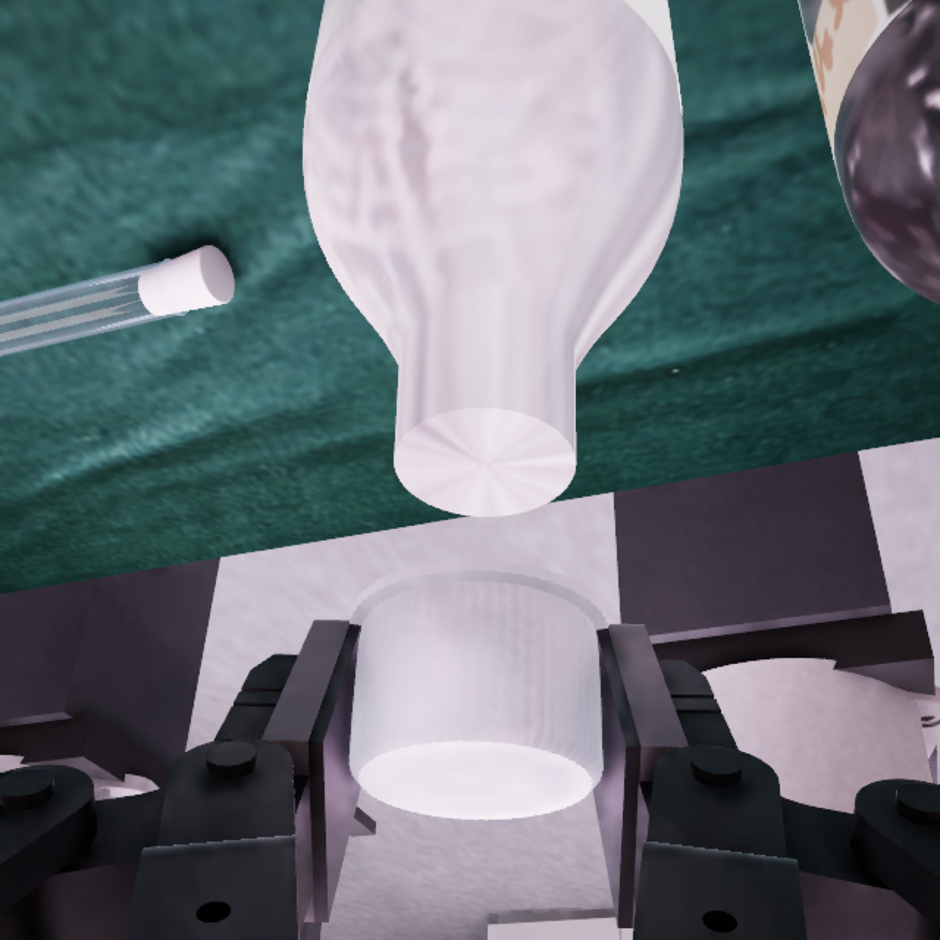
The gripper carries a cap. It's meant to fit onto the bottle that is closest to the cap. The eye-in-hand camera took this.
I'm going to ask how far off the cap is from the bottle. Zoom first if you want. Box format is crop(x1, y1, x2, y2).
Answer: crop(240, 220, 790, 770)
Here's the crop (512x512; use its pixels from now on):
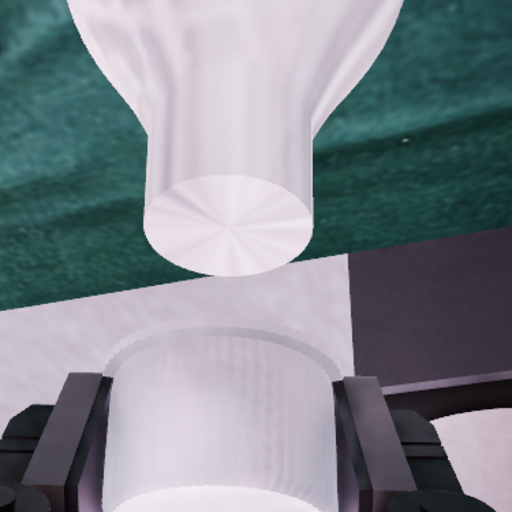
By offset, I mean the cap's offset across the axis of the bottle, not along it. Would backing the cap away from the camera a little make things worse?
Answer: Yes
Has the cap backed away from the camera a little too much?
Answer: Yes
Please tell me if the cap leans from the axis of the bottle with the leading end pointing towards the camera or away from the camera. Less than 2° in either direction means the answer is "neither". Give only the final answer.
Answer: neither
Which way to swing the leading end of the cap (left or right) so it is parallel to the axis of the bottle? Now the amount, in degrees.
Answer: 0°
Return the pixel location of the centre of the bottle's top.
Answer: (228, 229)
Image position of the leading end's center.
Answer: (222, 375)
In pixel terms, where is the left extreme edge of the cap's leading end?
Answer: (103, 372)
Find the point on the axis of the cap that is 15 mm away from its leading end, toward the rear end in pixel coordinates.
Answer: (220, 474)
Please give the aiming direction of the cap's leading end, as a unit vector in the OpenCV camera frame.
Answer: [0.03, -0.83, 0.56]
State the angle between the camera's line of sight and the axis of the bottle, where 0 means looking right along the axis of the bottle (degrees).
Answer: 54
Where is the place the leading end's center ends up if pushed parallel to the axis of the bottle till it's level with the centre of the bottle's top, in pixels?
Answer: (226, 247)
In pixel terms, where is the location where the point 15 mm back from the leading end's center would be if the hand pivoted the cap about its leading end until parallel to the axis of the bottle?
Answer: (220, 473)
